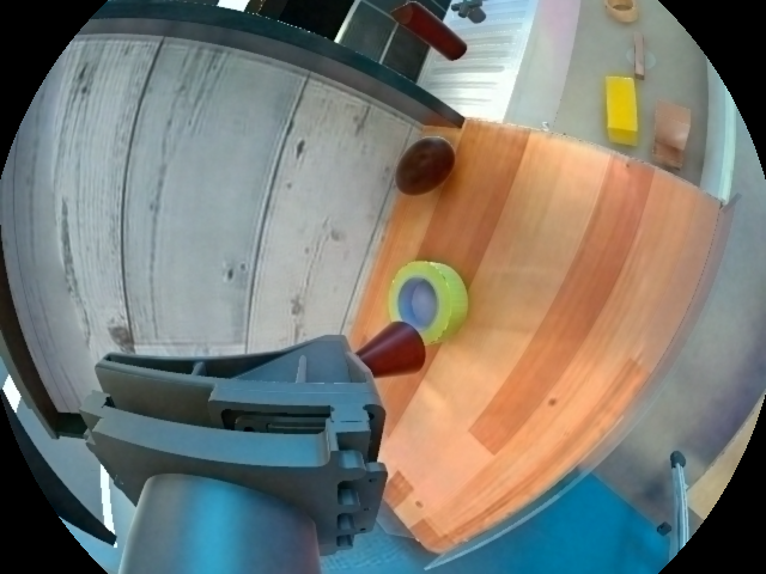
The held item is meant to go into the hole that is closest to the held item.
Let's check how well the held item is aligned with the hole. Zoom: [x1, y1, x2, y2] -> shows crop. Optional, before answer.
[310, 230, 530, 450]
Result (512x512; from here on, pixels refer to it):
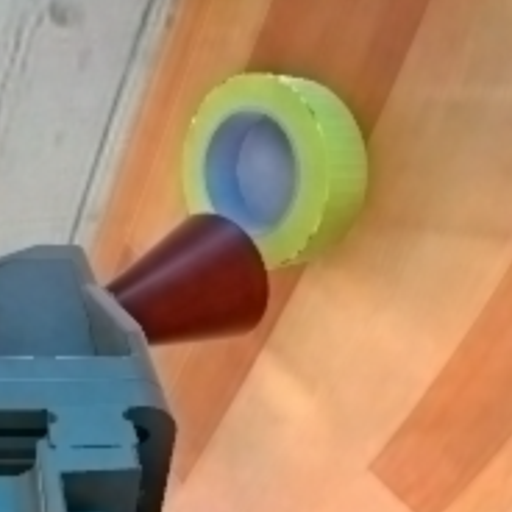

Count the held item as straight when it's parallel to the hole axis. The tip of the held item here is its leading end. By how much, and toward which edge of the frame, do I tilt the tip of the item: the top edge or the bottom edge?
9° toward the bottom edge

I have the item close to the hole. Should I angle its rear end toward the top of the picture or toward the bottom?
Top

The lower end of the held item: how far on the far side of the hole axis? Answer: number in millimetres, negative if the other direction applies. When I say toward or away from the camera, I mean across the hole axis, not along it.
-3.9

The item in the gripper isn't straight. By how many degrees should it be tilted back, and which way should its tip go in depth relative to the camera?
3°, tip toward the camera

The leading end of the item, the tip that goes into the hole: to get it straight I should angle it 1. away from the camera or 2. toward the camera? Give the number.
2

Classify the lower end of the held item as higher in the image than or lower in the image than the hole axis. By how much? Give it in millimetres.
Lower, 30.9 mm

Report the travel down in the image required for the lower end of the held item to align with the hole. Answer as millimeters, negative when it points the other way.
-30.9
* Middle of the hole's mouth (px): (247, 172)
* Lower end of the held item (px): (217, 275)
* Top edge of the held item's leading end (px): (203, 211)
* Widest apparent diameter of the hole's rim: 124 px
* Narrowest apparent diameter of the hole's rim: 91 px
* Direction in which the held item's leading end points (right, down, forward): [0.69, -0.12, 0.71]
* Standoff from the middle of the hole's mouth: 22.4 mm
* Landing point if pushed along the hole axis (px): (266, 266)
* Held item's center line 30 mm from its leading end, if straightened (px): (136, 290)
